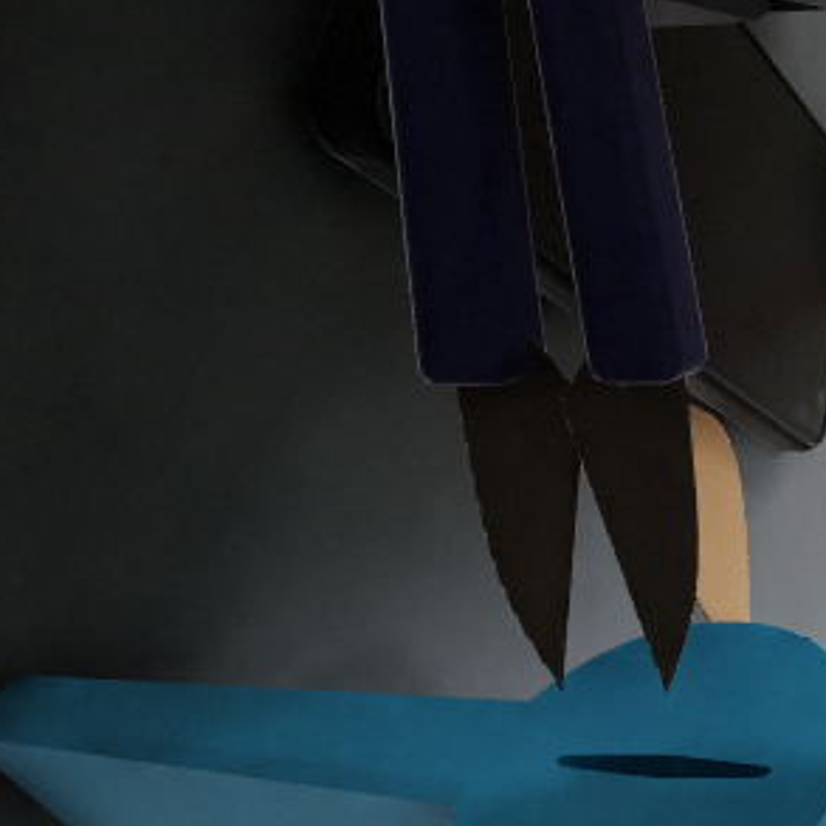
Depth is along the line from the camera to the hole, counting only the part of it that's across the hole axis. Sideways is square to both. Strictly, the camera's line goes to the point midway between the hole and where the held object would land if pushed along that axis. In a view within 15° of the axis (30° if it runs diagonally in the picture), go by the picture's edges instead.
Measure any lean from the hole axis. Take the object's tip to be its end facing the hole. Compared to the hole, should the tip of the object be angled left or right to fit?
Right.

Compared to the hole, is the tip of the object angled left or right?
Left.

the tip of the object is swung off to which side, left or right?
left

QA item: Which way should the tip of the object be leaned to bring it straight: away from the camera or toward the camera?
The tip should be leaned 24° away from the camera.
